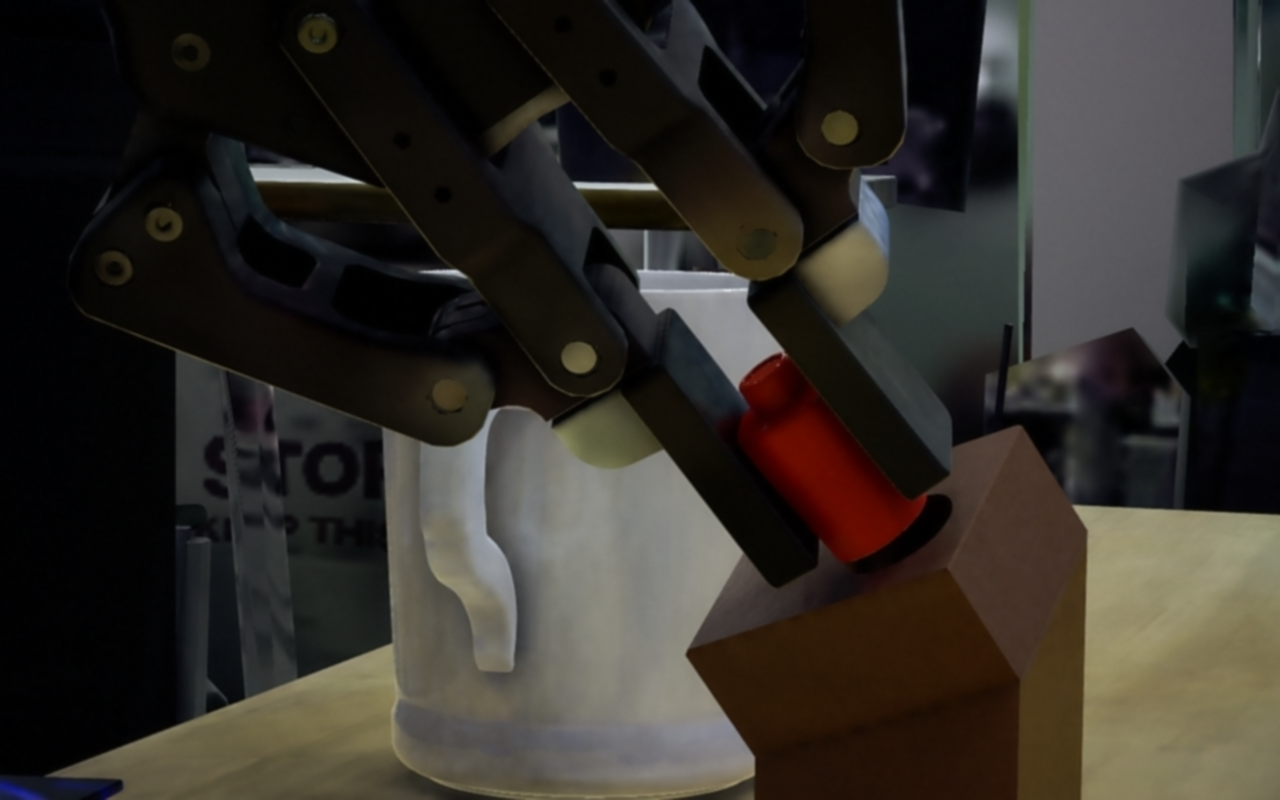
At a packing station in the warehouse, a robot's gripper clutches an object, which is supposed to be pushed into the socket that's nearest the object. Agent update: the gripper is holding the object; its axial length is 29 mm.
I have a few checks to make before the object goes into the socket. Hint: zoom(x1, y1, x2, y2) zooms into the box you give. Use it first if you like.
zoom(660, 320, 1020, 680)
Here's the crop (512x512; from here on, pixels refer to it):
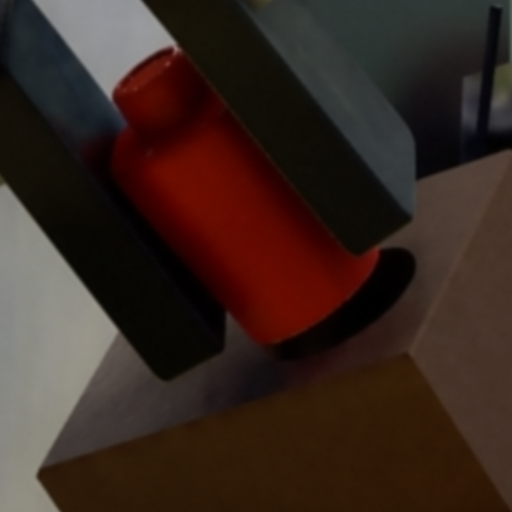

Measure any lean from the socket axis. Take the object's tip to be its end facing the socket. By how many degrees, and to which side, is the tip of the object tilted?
4° to the right

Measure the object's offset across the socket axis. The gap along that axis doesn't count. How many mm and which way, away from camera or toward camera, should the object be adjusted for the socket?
3.4 mm away from the camera.

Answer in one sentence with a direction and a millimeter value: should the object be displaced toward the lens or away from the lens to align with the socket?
It should be displaced 3.4 mm away from the lens.

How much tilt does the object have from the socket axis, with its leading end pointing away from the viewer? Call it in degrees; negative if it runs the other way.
-5

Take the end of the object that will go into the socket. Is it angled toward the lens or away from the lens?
Toward the lens
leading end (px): [315, 294]
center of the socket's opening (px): [338, 303]
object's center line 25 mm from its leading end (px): [167, 97]
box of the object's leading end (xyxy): [251, 244, 380, 346]
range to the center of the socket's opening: 48.6 cm
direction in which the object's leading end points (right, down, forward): [0.59, 0.77, 0.23]
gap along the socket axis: 3.5 mm
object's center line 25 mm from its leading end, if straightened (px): [184, 93]
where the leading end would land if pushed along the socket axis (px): [333, 322]
